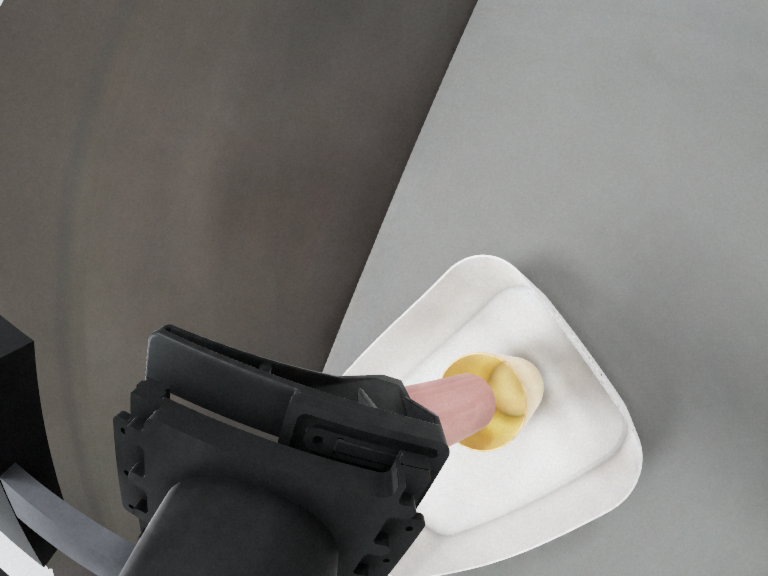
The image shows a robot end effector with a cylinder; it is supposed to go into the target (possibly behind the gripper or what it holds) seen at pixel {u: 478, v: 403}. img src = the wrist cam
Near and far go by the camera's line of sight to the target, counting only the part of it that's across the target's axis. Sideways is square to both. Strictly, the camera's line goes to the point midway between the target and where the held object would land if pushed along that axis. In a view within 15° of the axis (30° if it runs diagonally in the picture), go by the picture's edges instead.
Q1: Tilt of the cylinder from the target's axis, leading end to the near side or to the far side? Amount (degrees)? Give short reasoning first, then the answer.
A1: Leading end at (468, 402)
30 mm back along its center line: (447, 410)
If it were straight, that would be at (446, 410)
The difference has a component of 0.4 px to the near side
At about 1.27 px/mm, that's 0.4 / 1.27 = 0.3 mm
Its rear end leans asin(0.3 / 30) = 1° that way, so its leading end points to the far side
Final answer: far side, 1 degree

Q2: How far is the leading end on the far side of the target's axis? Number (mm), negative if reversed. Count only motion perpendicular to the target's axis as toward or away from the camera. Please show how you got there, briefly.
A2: Leading end at (468, 402), target at (478, 403)
Gap along the axis ≈ 7.2 mm
Pushed straight in, it lands at (472, 401)
Its miss has a component of 4.6 px to the far side
Scale that way ≈ 1.18 px/mm
Offset = 4.6 / 1.18 = 3.9 mm
Final answer: 3.9

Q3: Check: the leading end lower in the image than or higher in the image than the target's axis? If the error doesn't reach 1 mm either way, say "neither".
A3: higher

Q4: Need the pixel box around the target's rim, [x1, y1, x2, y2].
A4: [437, 354, 524, 450]

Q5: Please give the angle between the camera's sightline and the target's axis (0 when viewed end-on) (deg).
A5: 29 degrees

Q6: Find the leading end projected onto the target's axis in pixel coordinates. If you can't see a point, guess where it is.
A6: (474, 405)

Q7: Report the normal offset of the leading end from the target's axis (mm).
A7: 5.0 mm
